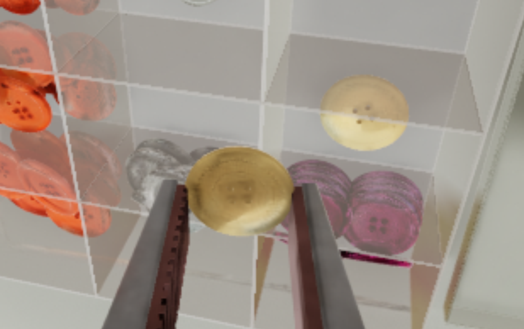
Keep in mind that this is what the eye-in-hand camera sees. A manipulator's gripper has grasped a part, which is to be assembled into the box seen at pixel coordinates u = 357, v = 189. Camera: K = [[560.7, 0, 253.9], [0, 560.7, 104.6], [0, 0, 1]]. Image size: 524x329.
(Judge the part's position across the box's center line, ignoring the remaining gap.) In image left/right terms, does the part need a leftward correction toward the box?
No

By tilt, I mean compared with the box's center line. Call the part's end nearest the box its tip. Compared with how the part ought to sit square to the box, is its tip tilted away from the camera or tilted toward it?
Away from the camera

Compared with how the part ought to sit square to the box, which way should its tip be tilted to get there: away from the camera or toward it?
Toward it

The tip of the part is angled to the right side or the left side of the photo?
It is angled to the left side.
